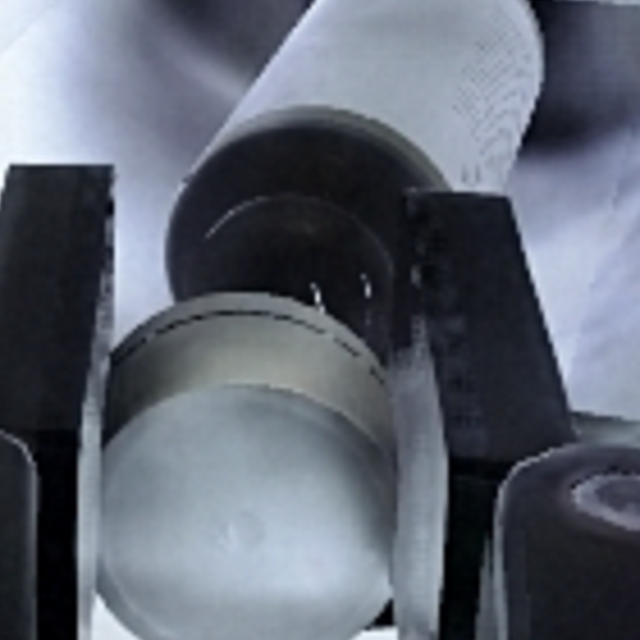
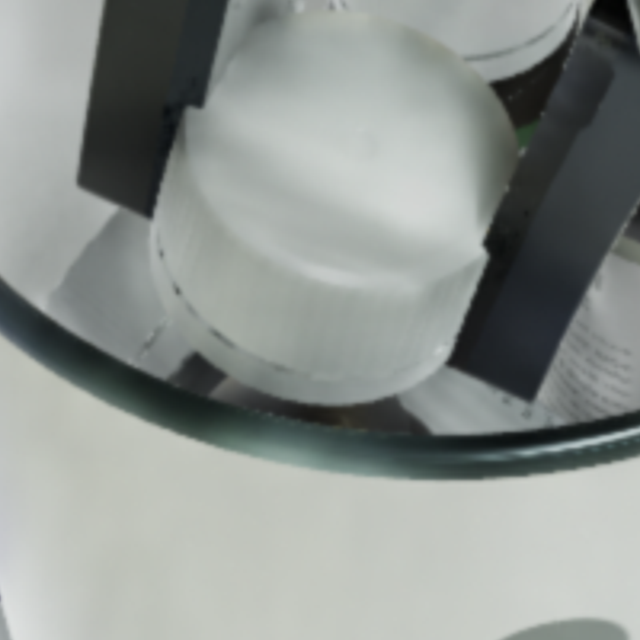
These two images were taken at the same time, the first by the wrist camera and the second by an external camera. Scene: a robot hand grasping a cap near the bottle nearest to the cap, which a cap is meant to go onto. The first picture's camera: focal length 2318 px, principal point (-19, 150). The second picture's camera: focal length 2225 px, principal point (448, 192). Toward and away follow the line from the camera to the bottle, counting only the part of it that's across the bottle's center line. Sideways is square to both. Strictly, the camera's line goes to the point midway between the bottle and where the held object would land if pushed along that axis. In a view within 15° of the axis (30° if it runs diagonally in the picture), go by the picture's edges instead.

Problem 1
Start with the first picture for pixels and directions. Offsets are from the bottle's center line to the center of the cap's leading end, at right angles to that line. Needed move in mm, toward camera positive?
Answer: -1.1 mm
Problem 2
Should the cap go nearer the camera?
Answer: No
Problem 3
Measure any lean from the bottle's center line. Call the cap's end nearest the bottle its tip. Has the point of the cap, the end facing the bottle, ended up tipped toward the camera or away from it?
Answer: Away from it
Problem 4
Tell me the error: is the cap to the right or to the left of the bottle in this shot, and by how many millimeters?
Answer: To the right, 1.5 millimeters
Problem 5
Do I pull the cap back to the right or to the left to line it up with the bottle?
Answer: left
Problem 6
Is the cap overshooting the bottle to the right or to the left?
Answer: right
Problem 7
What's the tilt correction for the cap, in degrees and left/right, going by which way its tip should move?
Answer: 12° right
